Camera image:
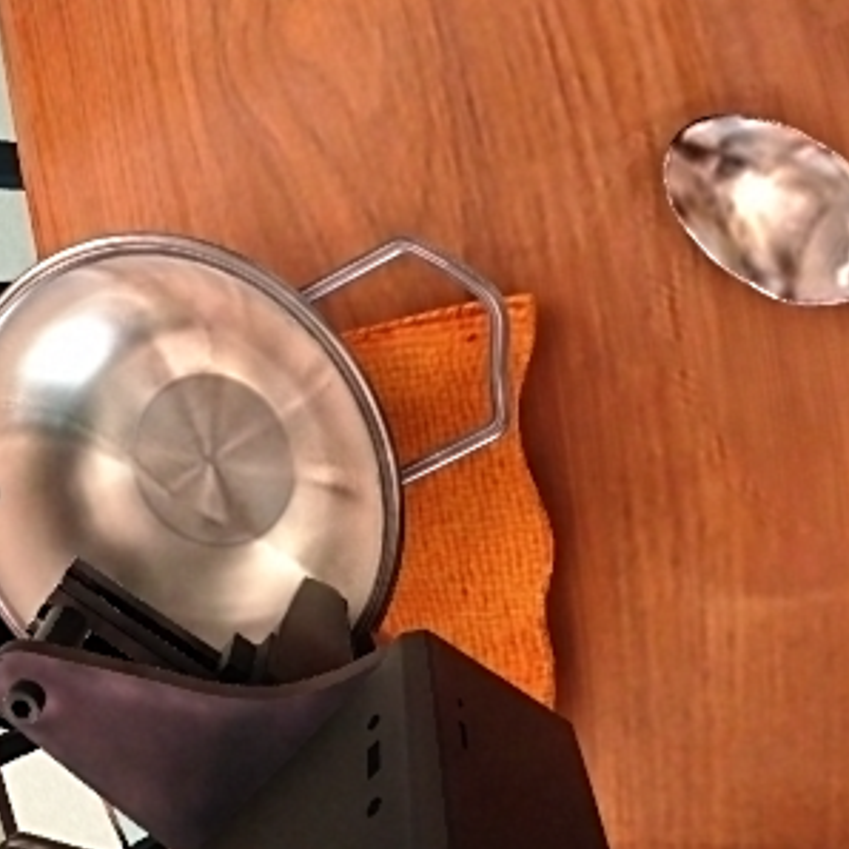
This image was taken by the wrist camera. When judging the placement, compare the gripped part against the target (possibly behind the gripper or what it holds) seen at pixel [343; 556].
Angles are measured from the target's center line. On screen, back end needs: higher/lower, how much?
Higher, 9°
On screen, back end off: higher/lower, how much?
Lower, 9°
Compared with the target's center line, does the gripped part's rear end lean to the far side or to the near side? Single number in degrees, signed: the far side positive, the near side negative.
-11
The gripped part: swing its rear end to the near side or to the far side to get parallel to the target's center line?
far side
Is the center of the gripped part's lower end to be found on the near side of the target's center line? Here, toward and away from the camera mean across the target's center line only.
no
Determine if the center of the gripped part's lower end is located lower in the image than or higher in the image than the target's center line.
higher
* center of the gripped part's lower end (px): (213, 461)
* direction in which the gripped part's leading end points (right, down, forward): [0.42, -0.25, 0.87]
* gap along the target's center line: 25.6 mm
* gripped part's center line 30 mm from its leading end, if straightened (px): (115, 485)
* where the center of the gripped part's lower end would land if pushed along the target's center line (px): (281, 445)
